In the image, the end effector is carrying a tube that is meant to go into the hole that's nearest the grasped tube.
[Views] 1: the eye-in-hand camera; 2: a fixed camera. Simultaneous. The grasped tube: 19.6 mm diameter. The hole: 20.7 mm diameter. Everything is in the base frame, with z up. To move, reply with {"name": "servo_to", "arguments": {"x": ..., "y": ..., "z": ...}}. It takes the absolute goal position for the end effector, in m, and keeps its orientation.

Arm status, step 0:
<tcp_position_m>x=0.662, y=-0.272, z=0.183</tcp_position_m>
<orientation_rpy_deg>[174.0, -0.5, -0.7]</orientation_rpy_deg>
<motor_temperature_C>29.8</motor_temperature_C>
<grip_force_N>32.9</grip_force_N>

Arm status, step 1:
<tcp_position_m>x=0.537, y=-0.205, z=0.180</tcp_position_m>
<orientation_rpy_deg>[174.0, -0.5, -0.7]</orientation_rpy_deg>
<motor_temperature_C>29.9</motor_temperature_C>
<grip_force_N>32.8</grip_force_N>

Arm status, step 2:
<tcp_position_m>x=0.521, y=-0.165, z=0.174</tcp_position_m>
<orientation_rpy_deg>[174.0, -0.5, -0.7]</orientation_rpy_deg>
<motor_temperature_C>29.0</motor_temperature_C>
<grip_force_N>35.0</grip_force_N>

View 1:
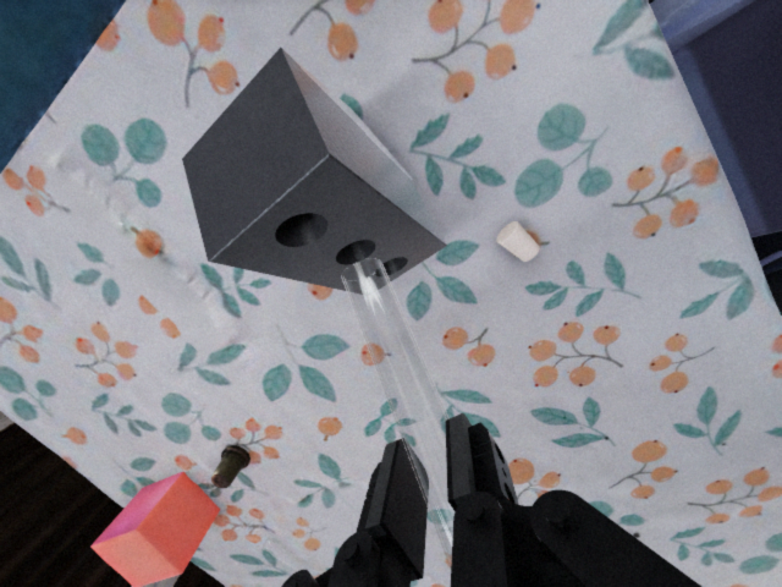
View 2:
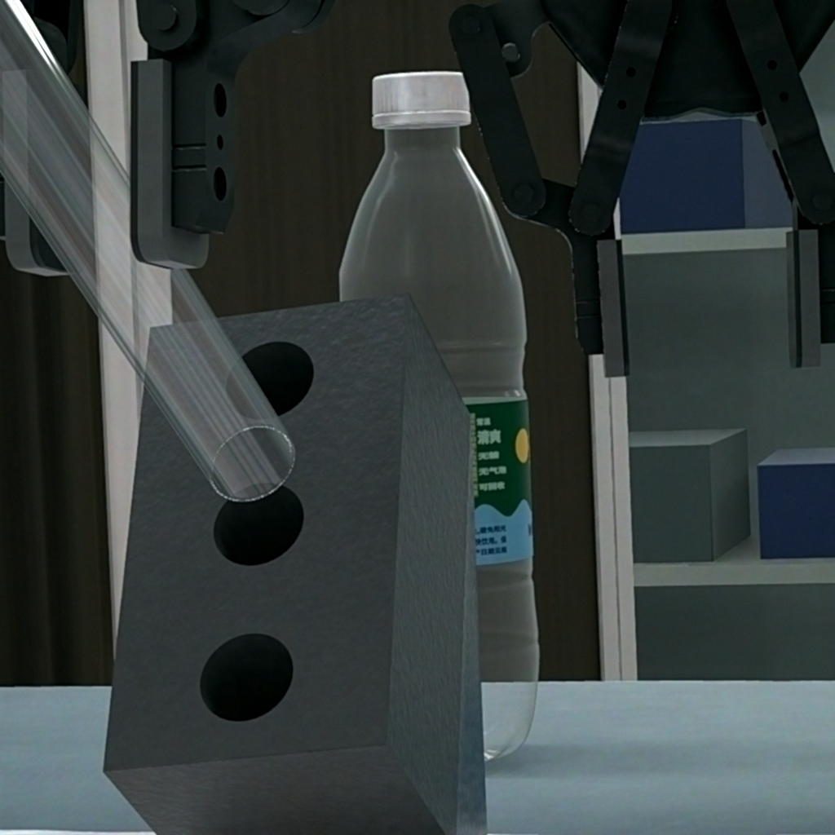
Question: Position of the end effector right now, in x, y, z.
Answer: x=0.521, y=-0.165, z=0.174

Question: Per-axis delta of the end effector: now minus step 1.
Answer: x=-0.016, y=0.040, z=-0.006
